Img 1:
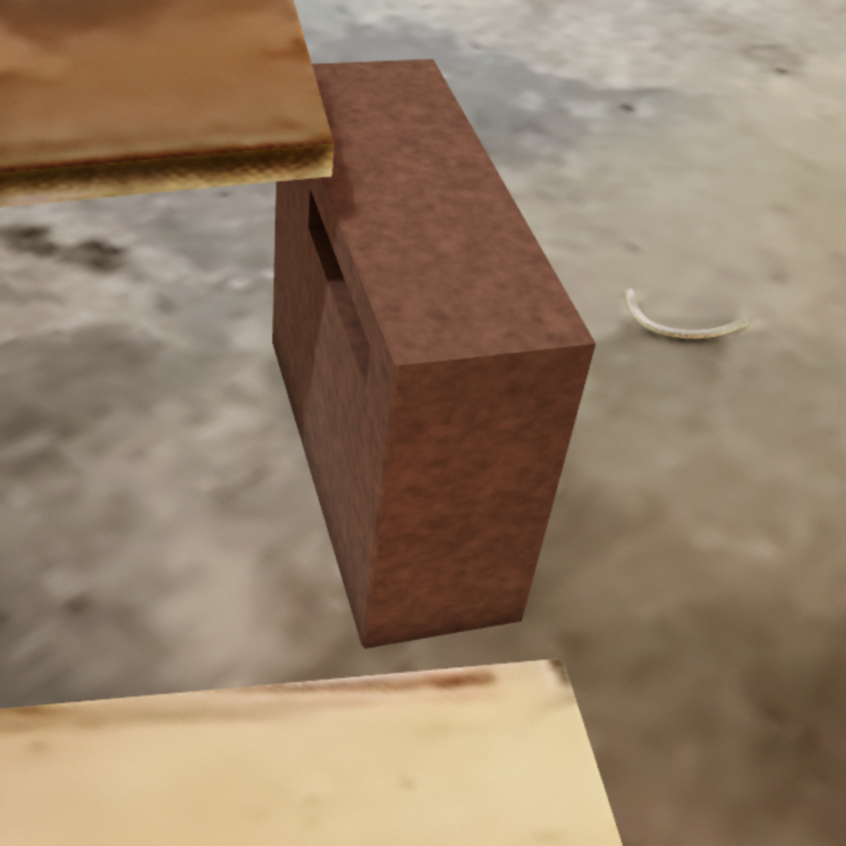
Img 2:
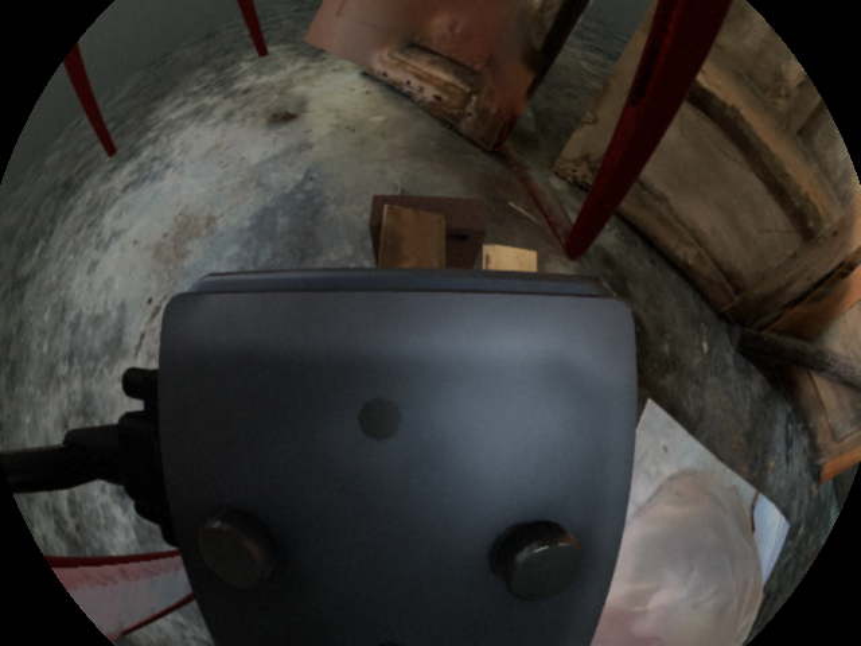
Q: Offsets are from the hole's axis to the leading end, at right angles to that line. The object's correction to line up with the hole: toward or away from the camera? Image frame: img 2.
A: Away

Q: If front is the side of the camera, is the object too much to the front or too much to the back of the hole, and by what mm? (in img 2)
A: Too much to the front, 31.7 mm.

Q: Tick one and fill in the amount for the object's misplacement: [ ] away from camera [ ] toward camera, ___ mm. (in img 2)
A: Toward camera, 31.7 mm

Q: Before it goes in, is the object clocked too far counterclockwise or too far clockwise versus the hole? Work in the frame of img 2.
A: clockwise

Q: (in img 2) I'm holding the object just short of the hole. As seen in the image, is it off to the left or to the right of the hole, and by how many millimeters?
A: To the left, 18.5 mm

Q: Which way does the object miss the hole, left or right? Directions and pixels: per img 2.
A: left

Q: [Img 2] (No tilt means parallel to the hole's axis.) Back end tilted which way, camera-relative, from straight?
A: Away from the camera.
